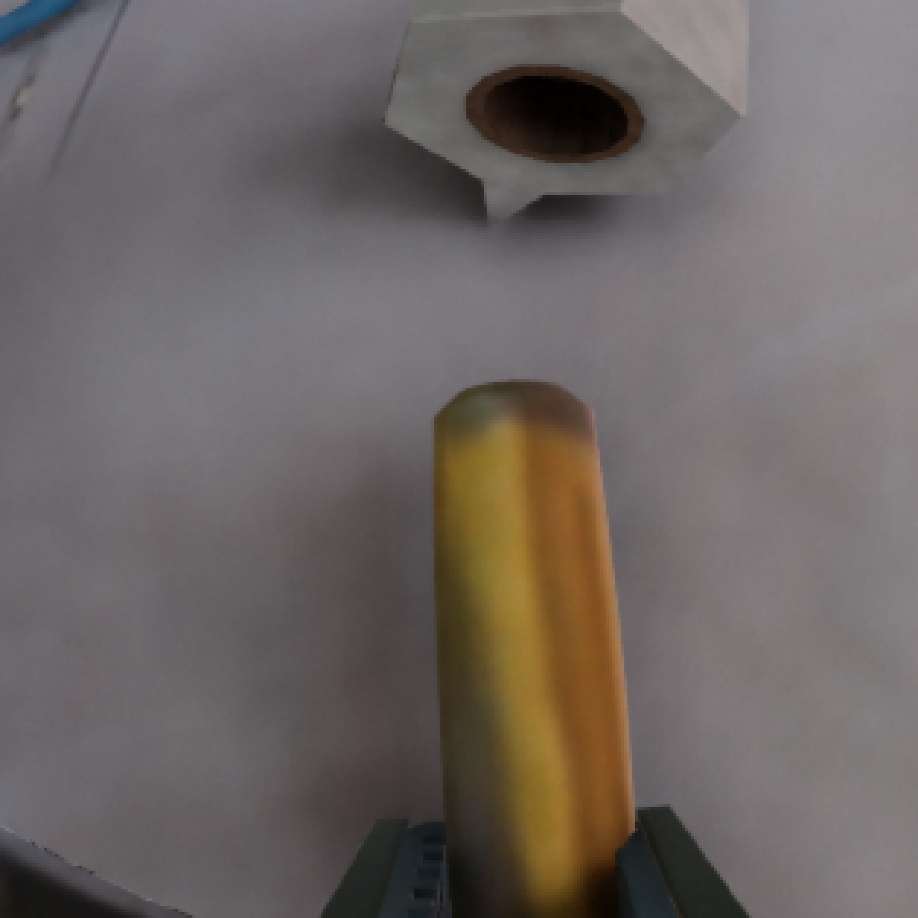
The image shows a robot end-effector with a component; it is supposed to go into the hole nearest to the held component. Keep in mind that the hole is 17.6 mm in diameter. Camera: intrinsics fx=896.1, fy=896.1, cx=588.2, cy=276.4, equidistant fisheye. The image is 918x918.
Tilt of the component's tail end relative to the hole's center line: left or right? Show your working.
Leading end at (515, 391)
30 mm back along its center line: (521, 695)
If it were straight, that would be at (478, 694)
The difference has a component of 43.4 px right
At about 10.65 px/mm, that's 43.4 / 10.65 = 4.1 mm
Its tail end leans asin(4.1 / 30) = 8° that way, so its leading end points left
Answer: right
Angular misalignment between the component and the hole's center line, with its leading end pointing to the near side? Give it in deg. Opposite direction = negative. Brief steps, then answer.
If it were straight, the component would be seen about 76° from end-on
It's seen about 77° from end-on
Its tail end leans 77 - 76 = 1° to the far side, so its leading end points to the near side
Answer: 1
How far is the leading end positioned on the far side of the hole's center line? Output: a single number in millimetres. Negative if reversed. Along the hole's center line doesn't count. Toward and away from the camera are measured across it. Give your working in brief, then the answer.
Leading end at (515, 391), hole at (554, 118)
Gap along the axis ≈ 33.5 mm
Pushed straight in, it lands at (555, 106)
Its miss has a component of 11.6 px to the near side
Scale that way ≈ 4.61 px/mm
Offset = 11.6 / 4.61 = 2.5 mm
Answer: -2.5
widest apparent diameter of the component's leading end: 134 px
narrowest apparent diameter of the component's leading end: 31 px
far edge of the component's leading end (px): (513, 405)
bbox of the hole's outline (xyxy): [481, 75, 627, 155]
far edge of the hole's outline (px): (548, 155)
